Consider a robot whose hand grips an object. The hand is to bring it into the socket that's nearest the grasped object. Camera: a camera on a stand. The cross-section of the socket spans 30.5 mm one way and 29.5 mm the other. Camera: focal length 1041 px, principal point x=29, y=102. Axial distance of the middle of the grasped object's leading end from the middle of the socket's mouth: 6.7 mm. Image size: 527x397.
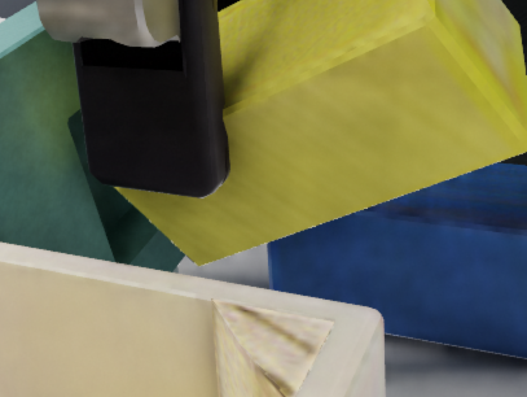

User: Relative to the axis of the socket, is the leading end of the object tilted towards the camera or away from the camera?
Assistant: away
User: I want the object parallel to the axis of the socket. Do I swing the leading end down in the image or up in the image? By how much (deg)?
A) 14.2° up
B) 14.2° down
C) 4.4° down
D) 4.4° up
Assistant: A
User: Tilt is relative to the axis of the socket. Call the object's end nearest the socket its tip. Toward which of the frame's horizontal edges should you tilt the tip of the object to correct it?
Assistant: Toward the top edge
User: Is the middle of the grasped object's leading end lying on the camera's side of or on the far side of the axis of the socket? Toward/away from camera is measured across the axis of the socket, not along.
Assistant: camera's side
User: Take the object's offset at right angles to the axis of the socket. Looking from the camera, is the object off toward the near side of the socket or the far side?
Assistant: Near side
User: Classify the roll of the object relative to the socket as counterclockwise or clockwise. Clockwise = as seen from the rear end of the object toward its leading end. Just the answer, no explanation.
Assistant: counterclockwise
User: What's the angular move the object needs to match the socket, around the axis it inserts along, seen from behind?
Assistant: 22.9 degrees clockwise
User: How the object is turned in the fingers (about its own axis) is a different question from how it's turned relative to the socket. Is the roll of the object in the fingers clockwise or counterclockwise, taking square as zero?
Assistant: counterclockwise
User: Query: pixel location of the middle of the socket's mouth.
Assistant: x=130, y=162
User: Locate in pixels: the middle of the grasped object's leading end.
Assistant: x=158, y=162
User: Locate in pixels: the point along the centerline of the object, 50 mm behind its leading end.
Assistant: x=420, y=45
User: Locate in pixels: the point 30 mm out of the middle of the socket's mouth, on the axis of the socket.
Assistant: x=286, y=142
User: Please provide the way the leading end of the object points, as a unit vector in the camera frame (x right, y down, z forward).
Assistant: [-0.70, 0.38, 0.61]
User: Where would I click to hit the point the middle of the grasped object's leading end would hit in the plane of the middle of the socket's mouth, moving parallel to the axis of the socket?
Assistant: x=126, y=166
